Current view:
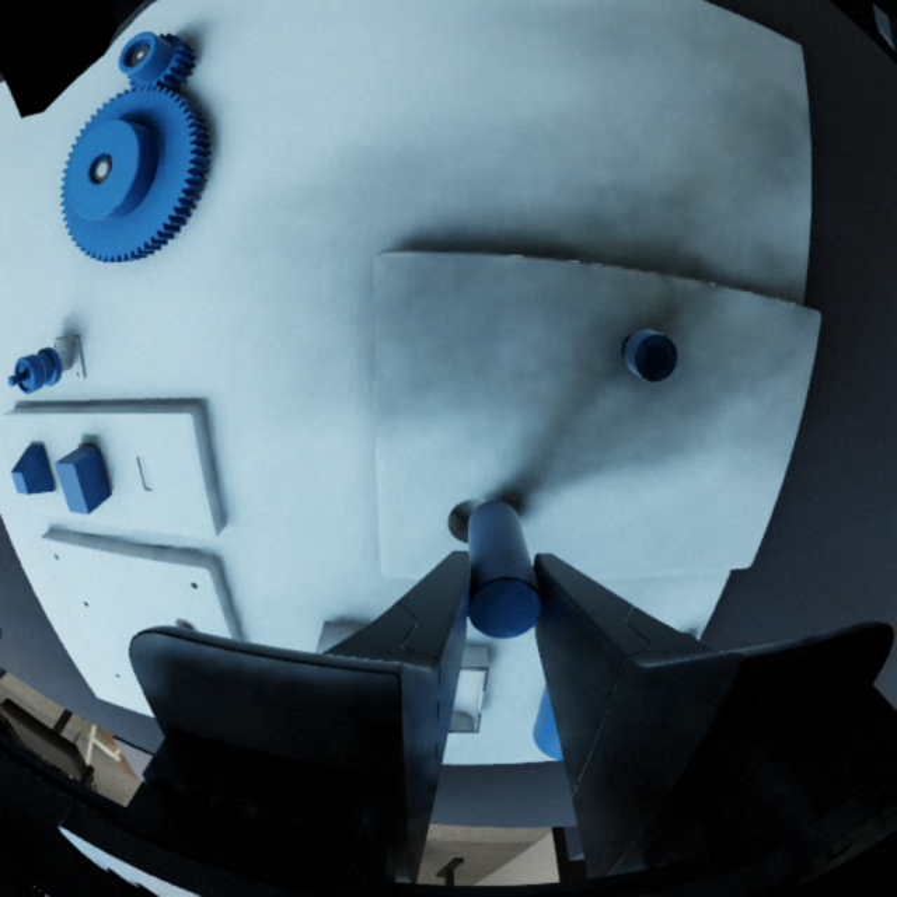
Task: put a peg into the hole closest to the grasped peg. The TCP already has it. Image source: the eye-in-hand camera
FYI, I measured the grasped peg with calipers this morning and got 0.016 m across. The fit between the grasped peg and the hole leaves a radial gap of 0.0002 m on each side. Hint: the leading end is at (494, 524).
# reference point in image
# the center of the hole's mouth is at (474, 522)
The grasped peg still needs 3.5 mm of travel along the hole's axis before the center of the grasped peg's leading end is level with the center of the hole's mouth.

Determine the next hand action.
Swing the peg's back end 10 degrees away from the camera, pivoting on its leading end. Move the peg 6 mm left and 1 mm away from the camera. Then slide it straight in.

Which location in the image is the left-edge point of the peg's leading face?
(468, 527)

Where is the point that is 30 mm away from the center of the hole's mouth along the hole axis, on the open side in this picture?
(480, 582)

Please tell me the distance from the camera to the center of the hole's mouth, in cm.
14.4 cm

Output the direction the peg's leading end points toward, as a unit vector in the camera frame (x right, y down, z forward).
[0.04, -0.22, 0.98]

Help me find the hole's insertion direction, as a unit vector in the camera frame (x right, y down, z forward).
[0.00, -0.39, 0.92]

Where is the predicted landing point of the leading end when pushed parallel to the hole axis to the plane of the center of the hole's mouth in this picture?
(493, 518)
